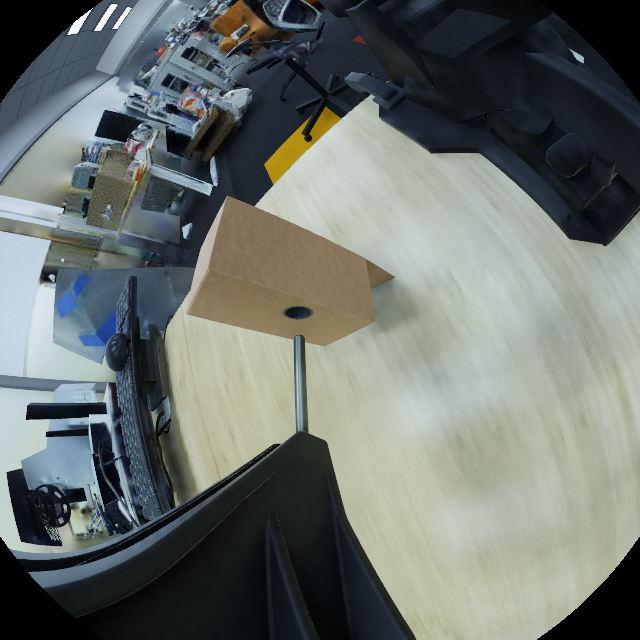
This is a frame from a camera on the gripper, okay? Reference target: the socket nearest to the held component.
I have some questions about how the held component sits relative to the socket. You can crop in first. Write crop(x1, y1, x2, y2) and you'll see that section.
crop(200, 260, 360, 420)
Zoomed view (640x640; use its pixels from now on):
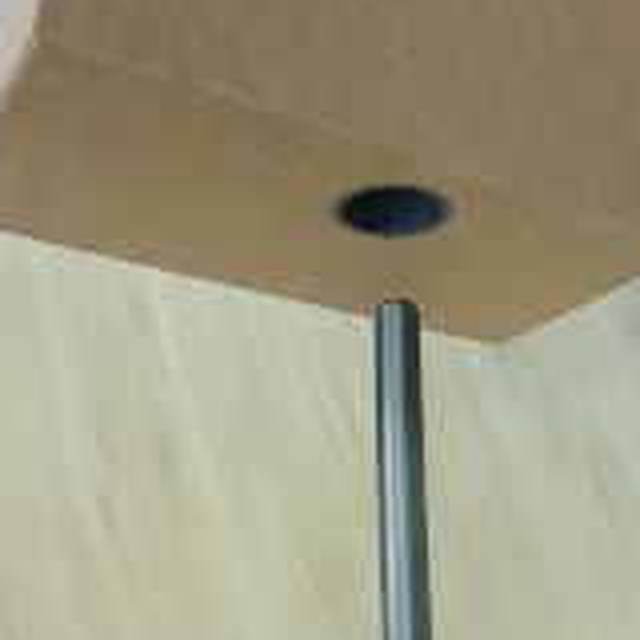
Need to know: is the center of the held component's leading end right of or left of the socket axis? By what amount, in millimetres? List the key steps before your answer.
Leading end at (396, 305), socket at (392, 212)
Gap along the axis ≈ 11.3 mm
Pushed straight in, it lands at (395, 197)
Its miss has a component of 3.0 px right
Scale that way ≈ 10.18 px/mm
Offset = 3.0 / 10.18 = 0.3 mm
Answer: 0.3 mm right
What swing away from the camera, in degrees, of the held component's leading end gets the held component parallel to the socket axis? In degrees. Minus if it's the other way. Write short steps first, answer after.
Leading end at (396, 305)
20 mm back along its center line: (402, 518)
If it were straight, that would be at (400, 519)
The difference has a component of 0.5 px toward the camera
At about 2.1 px/mm, that's 0.5 / 2.1 = 0.2 mm
Its back end leans asin(0.2 / 20) = 1° that way, so its leading end points away from the camera
Answer: -1
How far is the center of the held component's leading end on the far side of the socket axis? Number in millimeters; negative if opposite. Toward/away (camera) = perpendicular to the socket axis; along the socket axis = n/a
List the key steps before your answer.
Leading end at (396, 305), socket at (392, 212)
Gap along the axis ≈ 11.3 mm
Pushed straight in, it lands at (395, 197)
Its miss has a component of 14.9 px toward the camera
Scale that way ≈ 4.69 px/mm
Offset = 14.9 / 4.69 = 3.2 mm
Answer: -3.2
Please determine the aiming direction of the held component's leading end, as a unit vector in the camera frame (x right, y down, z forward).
[-0.05, -0.90, 0.44]
